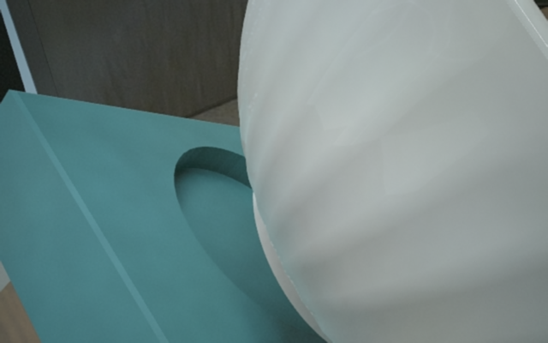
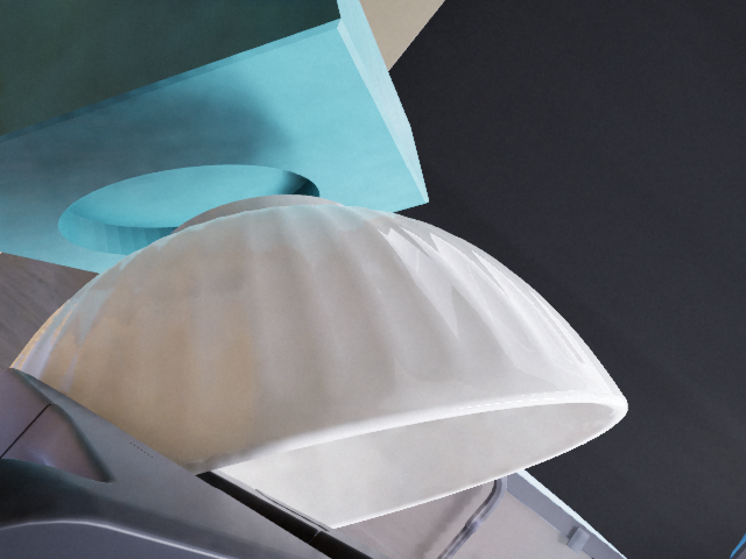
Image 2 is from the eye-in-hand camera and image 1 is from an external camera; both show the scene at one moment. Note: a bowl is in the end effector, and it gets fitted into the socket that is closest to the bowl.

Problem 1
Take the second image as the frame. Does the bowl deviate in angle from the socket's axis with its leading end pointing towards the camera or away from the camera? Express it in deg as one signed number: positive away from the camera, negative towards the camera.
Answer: 15
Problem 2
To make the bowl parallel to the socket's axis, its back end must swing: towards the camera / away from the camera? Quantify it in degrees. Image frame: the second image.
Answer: away, 15°
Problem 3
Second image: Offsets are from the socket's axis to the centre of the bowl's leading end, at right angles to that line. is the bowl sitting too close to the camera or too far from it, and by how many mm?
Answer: too close to the camera, 32.0 mm
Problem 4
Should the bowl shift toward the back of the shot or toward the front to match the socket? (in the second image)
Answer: Toward the back
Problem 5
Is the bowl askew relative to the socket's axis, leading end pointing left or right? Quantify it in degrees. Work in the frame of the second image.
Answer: right, 1°
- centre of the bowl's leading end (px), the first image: (334, 245)
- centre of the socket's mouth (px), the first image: (276, 231)
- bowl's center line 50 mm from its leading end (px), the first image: (524, 141)
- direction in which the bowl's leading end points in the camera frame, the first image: [-0.70, 0.49, 0.51]
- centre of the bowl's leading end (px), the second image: (265, 257)
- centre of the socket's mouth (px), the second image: (197, 217)
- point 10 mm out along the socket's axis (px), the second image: (202, 247)
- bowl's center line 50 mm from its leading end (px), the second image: (301, 441)
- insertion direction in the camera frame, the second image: [-0.22, -0.96, 0.18]
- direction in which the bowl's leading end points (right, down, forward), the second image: [-0.24, -0.87, 0.42]
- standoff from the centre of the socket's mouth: 0.0249 m
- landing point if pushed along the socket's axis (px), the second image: (248, 171)
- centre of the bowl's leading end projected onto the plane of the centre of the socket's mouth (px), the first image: (272, 305)
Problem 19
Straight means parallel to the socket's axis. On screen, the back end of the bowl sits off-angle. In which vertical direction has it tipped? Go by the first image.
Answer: Down
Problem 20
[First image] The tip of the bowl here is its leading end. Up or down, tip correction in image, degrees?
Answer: Down 12°
